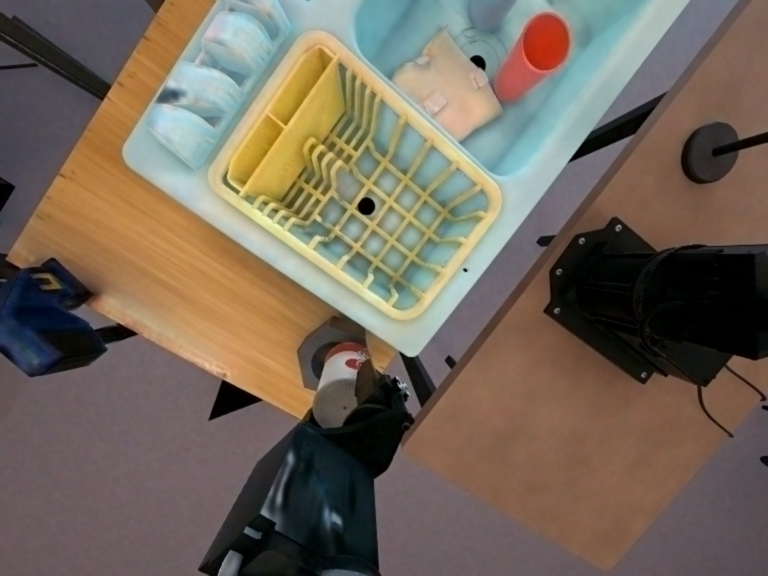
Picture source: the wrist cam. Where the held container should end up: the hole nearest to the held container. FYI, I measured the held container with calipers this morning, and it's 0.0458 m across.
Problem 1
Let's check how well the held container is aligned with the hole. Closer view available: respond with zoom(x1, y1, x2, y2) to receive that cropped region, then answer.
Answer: zoom(280, 290, 430, 440)
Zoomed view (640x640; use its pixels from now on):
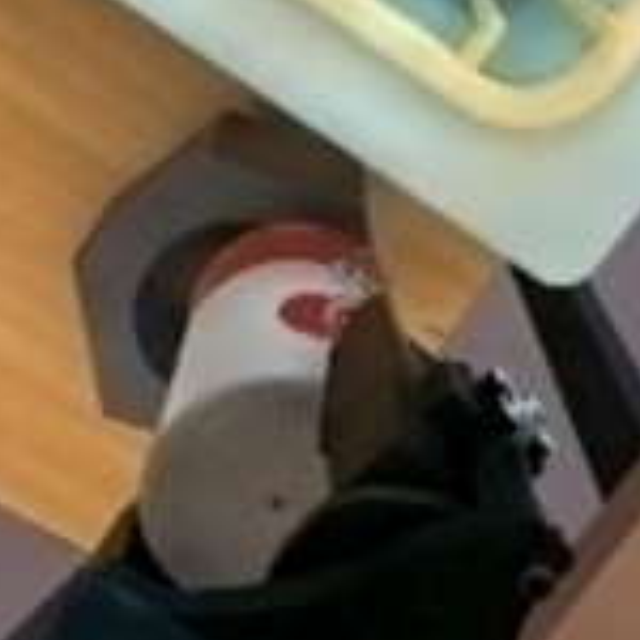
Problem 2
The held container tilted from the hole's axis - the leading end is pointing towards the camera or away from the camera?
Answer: towards
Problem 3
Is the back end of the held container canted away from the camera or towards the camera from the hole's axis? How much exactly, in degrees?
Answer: away, 4°
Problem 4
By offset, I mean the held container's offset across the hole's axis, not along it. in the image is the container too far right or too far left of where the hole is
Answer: too far right
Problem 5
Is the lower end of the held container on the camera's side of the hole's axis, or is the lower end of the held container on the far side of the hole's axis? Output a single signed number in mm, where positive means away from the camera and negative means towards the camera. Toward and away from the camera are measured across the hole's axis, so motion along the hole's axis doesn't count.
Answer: -10
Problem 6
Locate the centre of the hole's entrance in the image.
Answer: [234, 315]
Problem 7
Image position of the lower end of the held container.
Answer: [294, 316]
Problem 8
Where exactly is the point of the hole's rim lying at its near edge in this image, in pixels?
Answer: [249, 222]
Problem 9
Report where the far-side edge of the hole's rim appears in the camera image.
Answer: [219, 406]
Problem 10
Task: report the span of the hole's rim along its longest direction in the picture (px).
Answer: 201 px
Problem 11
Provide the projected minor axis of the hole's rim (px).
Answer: 185 px
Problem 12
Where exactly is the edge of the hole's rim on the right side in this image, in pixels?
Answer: [332, 327]
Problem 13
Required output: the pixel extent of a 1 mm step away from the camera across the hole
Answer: 3.9
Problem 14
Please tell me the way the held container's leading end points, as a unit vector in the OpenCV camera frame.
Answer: [-0.10, -0.22, 0.97]
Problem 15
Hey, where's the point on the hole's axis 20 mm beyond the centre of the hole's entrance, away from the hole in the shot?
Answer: [224, 357]
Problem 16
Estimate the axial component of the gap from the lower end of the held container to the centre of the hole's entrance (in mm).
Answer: 16 mm
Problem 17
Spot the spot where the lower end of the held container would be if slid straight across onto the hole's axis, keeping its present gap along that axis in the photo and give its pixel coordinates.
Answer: [226, 348]
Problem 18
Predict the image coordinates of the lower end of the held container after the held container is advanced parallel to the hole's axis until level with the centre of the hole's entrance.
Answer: [297, 285]
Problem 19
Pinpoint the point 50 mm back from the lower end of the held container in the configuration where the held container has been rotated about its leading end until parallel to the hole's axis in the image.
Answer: [281, 449]
